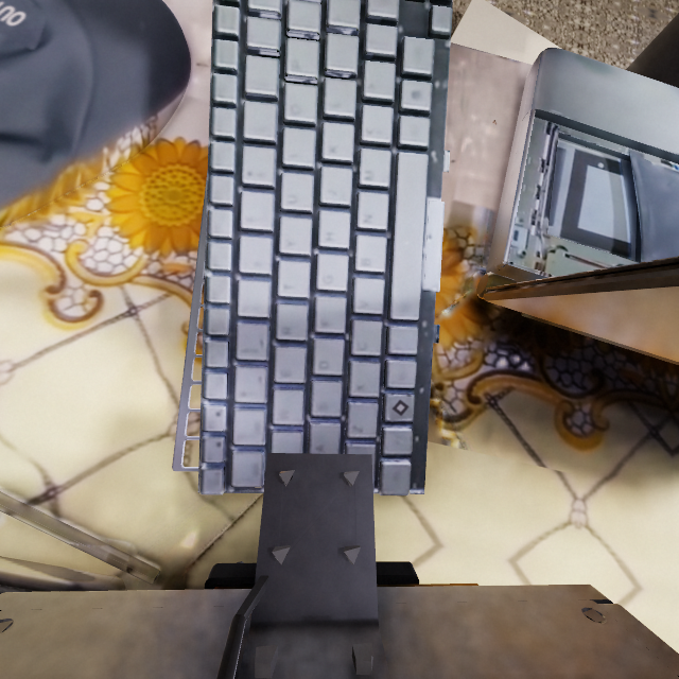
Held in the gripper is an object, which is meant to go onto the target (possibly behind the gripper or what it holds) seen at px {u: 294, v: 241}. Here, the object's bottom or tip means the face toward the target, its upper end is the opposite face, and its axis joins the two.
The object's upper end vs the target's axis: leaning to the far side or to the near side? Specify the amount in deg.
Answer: Near side, 14°
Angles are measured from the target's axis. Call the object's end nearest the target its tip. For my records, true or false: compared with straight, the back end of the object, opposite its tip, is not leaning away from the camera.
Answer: True
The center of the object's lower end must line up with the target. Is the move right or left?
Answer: Left
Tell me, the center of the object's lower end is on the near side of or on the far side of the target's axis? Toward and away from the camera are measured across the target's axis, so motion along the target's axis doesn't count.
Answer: Near side
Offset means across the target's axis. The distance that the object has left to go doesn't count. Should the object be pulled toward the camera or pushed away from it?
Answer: pushed
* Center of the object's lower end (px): [329, 219]
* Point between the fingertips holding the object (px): [314, 516]
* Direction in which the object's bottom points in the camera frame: [-0.08, -0.04, 1.00]
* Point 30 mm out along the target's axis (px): [291, 212]
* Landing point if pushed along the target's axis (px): [325, 262]
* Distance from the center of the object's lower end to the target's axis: 22.3 mm
